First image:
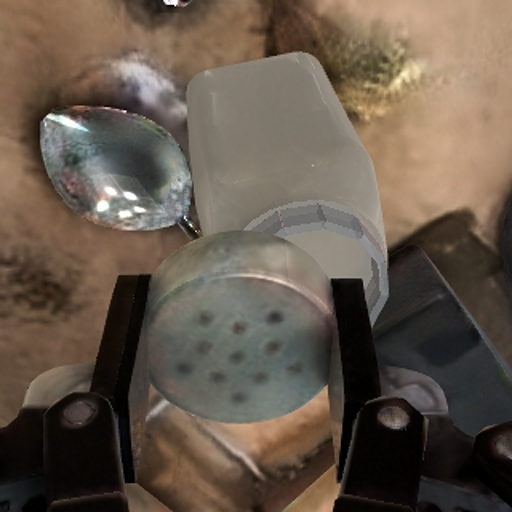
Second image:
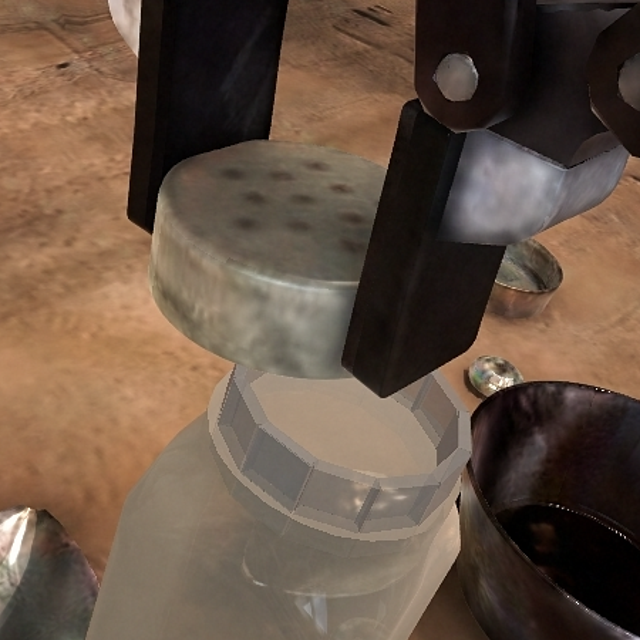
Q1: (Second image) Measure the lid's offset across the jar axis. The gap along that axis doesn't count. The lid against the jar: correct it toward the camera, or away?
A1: toward the camera

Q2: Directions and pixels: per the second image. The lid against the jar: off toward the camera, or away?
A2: away

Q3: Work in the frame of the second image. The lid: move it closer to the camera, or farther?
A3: Closer

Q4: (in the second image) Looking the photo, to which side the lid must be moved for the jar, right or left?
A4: Right

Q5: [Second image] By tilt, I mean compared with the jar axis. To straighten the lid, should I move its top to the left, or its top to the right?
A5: Top to the right

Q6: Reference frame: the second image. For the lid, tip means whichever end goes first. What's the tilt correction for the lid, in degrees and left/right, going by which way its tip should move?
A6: 7° left

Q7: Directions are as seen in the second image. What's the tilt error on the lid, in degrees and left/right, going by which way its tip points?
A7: 7° right
